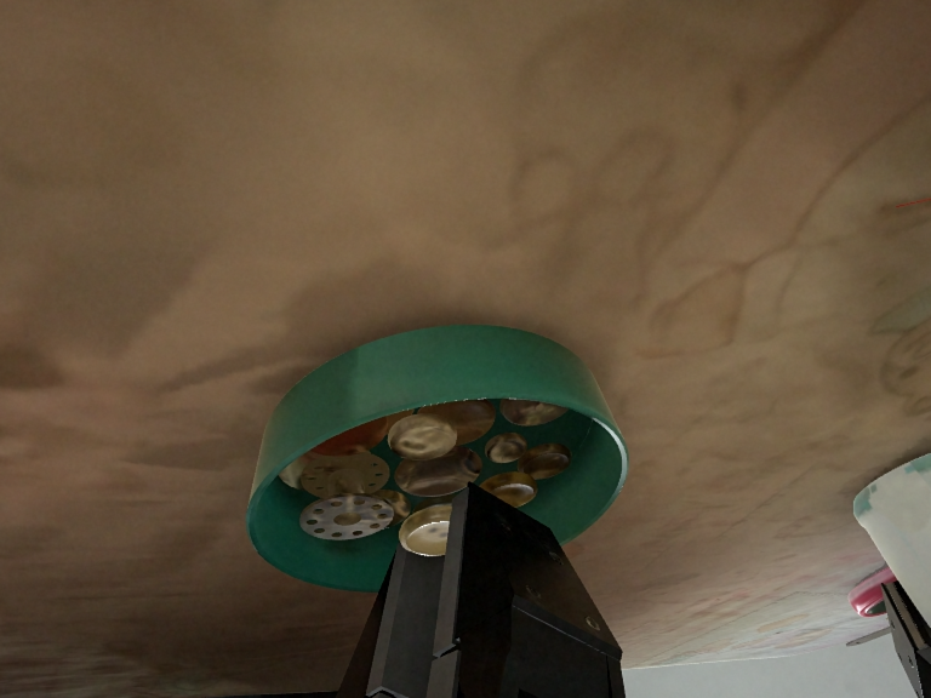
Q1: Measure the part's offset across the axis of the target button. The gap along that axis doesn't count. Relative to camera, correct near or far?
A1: Near

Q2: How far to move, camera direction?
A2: 6 mm toward the camera.

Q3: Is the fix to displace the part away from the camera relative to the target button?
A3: No

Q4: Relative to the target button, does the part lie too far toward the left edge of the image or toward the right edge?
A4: It lies too far toward the left edge.

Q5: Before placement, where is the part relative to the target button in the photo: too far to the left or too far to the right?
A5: It's too far to the left.

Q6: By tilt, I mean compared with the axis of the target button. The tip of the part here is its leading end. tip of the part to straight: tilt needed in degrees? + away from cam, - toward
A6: -4°

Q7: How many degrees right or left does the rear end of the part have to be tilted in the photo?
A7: 4° right.

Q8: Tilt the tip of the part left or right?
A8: Left
